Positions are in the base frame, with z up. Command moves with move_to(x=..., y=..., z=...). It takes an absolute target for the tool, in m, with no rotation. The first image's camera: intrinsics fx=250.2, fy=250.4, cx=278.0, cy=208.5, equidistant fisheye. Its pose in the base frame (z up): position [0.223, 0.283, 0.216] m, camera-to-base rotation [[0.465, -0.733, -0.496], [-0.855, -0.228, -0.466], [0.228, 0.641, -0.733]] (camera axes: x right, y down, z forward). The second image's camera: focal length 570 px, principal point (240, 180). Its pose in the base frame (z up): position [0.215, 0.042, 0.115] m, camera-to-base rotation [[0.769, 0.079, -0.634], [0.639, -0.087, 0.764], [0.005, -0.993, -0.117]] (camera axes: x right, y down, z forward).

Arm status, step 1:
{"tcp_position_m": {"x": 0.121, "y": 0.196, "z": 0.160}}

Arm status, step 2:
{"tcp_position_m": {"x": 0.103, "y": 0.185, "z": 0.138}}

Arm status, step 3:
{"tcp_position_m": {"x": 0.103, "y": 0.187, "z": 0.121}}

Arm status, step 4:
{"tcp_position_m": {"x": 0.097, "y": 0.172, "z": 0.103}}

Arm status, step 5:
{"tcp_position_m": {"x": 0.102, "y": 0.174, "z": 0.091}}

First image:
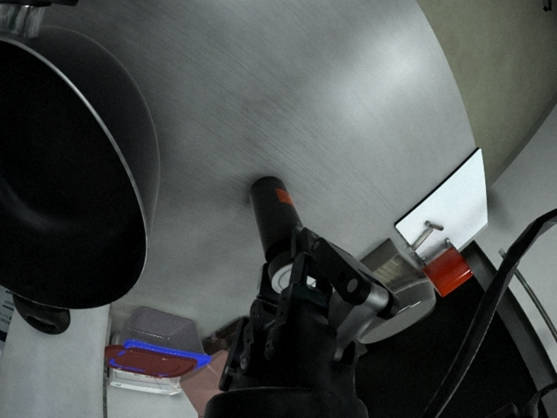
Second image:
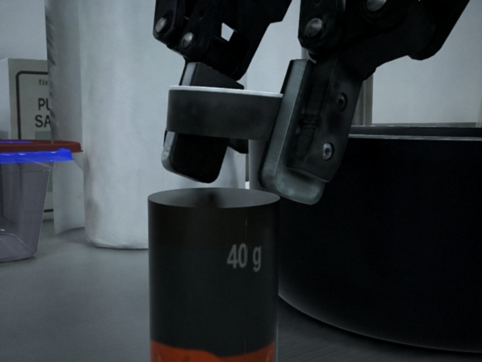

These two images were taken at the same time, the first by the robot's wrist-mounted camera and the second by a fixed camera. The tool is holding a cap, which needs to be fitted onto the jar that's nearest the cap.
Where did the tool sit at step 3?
{"x": 0.103, "y": 0.187, "z": 0.121}
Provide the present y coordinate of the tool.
0.174
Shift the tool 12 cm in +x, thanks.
move_to(x=0.222, y=0.174, z=0.091)
